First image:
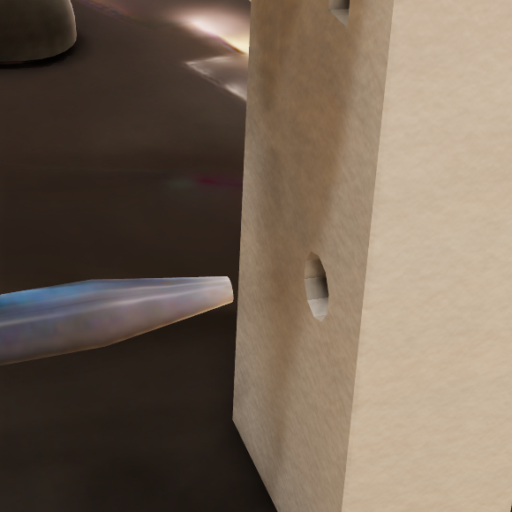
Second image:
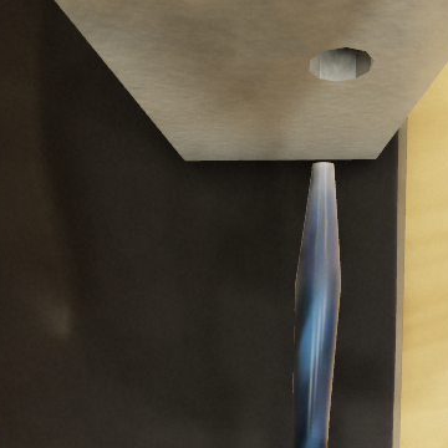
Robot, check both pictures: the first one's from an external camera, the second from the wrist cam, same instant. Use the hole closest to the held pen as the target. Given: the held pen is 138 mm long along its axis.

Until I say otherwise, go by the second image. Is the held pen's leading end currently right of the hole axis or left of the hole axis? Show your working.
Leading end at (323, 163), hole at (340, 65)
Gap along the axis ≈ 12.8 mm
Pushed straight in, it lands at (323, 66)
Its miss has a component of 17.3 px left
Scale that way ≈ 5.96 px/mm
Offset = 17.3 / 5.96 = 2.9 mm
So: Left
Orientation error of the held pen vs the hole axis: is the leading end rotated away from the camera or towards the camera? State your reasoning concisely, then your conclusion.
Leading end at (323, 163)
50 mm back along its center line: (315, 415)
If it were straight, that would be at (321, 421)
The difference has a component of 5.7 px away from the camera
At about 1.29 px/mm, that's 5.7 / 1.29 = 4.4 mm
Its rear end leans asin(4.4 / 50) = 5° that way, so its leading end points towards the camera
So: Towards
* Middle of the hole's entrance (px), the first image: (316, 286)
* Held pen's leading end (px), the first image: (229, 289)
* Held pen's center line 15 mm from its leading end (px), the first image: (130, 308)
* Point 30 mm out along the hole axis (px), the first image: (119, 311)
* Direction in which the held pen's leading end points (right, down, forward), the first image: [0.92, -0.18, 0.36]
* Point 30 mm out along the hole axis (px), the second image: (336, 270)
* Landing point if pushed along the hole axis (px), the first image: (309, 279)
